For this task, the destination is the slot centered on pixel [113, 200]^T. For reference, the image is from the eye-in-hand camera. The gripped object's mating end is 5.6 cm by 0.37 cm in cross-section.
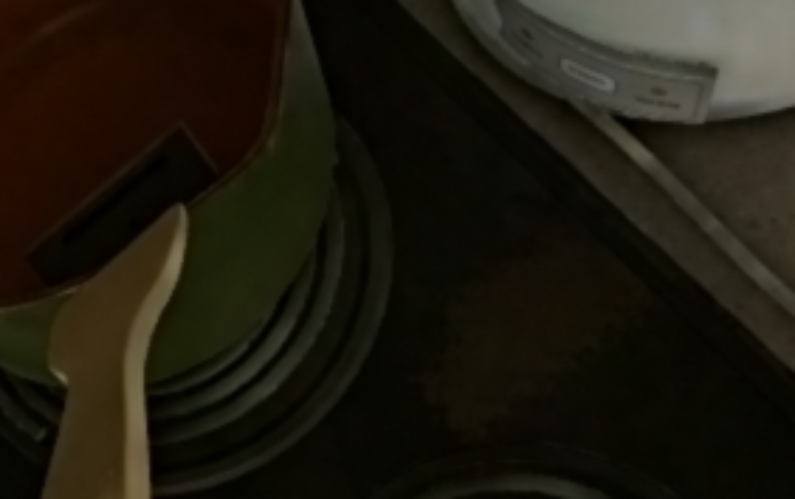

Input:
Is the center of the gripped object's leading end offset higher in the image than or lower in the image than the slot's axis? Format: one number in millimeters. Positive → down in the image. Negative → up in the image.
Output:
3.7
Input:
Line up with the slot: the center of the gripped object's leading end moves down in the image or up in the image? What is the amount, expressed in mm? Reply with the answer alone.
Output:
up, 3.7 mm
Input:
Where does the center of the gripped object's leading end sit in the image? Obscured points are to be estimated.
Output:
[120, 256]
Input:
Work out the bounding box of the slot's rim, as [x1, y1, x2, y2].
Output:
[59, 152, 170, 246]
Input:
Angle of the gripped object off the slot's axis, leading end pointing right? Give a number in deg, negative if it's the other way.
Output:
-1.1
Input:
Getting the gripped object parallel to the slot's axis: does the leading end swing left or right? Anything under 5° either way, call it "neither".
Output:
neither
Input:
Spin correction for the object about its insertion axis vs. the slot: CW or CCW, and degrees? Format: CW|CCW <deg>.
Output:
CW 3.2
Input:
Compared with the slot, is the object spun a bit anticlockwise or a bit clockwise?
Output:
anticlockwise
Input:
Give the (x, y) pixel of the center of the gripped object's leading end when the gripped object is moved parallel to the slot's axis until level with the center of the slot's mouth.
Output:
[131, 209]
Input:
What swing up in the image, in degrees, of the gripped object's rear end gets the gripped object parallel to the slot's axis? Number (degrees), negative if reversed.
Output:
1.2
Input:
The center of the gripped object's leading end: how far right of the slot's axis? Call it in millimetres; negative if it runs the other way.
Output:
7.6
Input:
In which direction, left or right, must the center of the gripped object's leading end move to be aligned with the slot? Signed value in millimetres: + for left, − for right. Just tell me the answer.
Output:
7.6
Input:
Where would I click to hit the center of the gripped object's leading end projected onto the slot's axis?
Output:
[98, 244]
